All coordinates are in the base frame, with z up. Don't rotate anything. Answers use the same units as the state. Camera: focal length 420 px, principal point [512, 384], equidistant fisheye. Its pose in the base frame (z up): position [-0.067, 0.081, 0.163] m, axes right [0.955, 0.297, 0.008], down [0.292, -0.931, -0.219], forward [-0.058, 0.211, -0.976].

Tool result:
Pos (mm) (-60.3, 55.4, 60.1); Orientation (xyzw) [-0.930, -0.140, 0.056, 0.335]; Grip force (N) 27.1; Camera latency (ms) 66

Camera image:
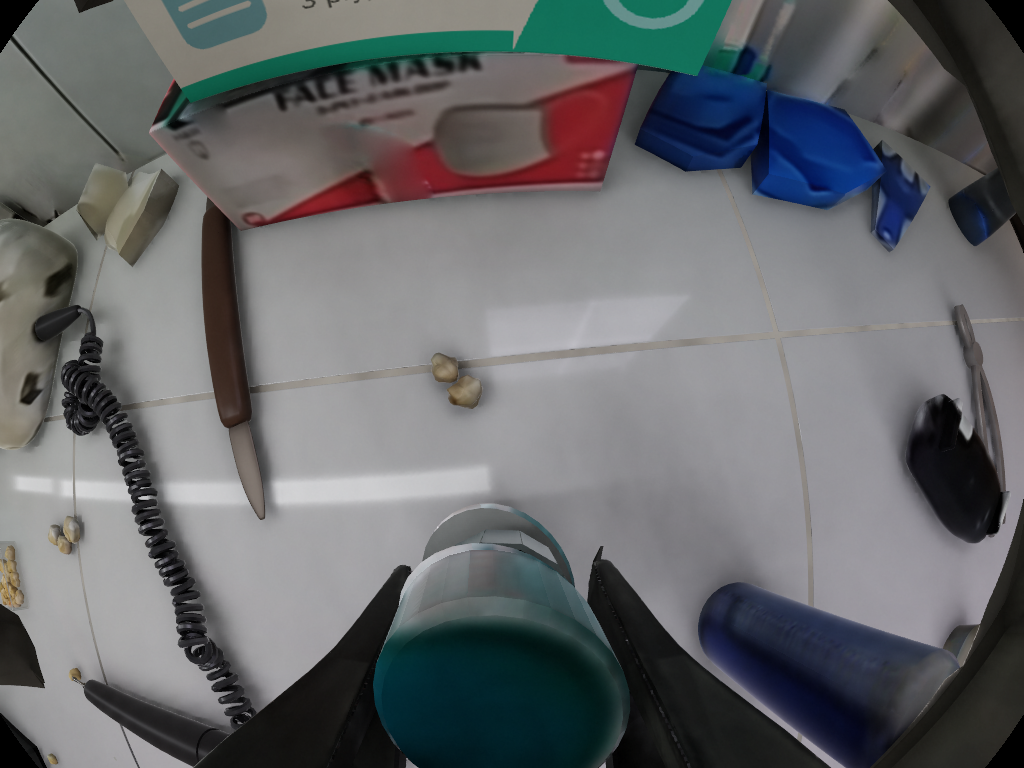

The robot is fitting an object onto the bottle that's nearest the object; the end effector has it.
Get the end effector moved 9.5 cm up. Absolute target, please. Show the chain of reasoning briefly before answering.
Now at (-60.3, 55.4, 60.1)
Move by (0.0, 0.0, 95.0)
x: -60.3 + 0.0 = -60.3
y: 55.4 + 0.0 = 55.4
z: 60.1 + 95.0 = 155.1
Answer: (-60.3, 55.4, 155.1)
